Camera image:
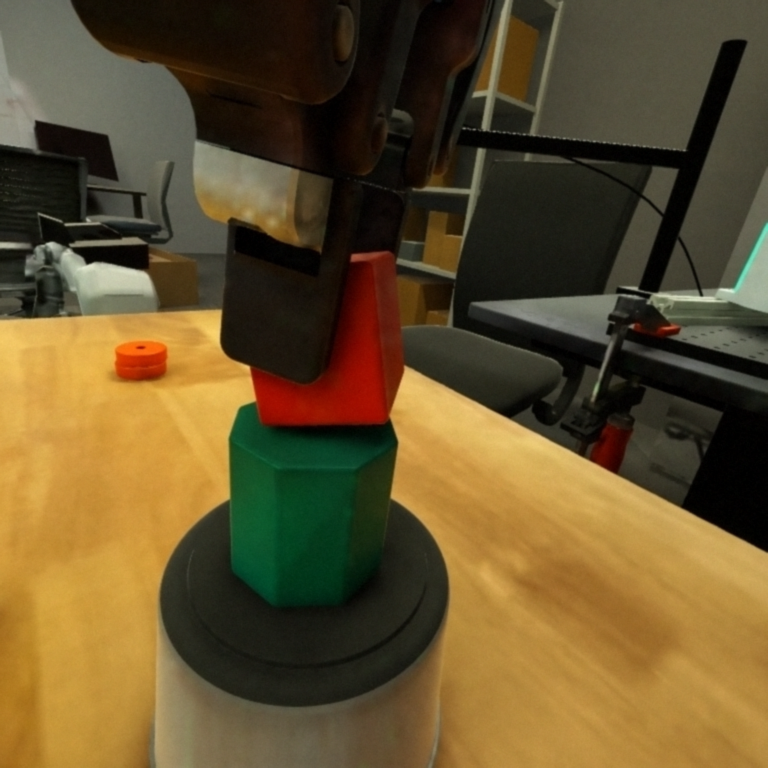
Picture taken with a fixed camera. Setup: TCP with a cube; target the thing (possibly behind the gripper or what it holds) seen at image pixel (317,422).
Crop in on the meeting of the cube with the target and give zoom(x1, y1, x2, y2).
zoom(50, 230, 470, 650)
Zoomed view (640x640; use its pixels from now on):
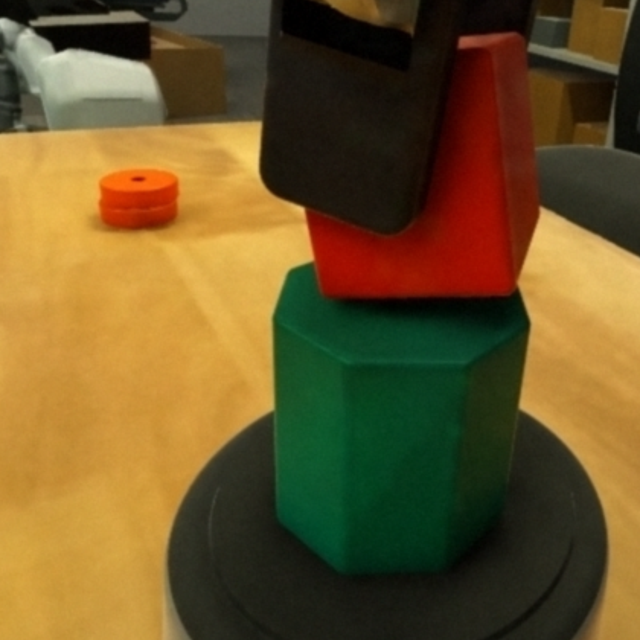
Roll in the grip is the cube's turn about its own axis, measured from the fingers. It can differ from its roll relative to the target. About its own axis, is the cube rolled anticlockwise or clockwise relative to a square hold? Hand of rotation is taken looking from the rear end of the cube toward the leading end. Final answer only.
Anticlockwise
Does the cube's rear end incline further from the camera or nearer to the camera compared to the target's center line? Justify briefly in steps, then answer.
Leading end at [443, 255]
10 mm back along its center line: [435, 196]
If it were straight, that would be at [448, 197]
The difference has a component of 1.4 px further from the camera
At about 2.14 px/mm, that's 1.4 / 2.14 = 0.7 mm
Its rear end leans asin(0.7 / 10) = 4° that way, so its leading end points nearer to the camera
Final answer: Further
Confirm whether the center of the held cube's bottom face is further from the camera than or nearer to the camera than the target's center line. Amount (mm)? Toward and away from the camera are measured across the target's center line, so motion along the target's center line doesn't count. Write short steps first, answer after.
Leading end at [443, 255], target at [406, 293]
Gap along the axis ≈ 4.0 mm
Pushed straight on, it lands at [441, 277]
Its miss has a component of 18.3 px further from the camera
Scale that way ≈ 2.89 px/mm
Offset = 18.3 / 2.89 = 6.3 mm
Final answer: 6.3 mm further
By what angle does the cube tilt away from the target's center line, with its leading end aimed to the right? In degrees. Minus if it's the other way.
12
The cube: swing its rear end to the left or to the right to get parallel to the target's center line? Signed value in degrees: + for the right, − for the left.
12
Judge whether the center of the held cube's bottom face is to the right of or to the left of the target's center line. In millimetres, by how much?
5.3 mm right
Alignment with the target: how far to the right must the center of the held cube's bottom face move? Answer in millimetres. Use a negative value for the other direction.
-5.3
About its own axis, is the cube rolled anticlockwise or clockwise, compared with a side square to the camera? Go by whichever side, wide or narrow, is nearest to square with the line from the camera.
Clockwise
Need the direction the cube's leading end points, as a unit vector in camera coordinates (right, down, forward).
[0.09, 0.94, 0.33]
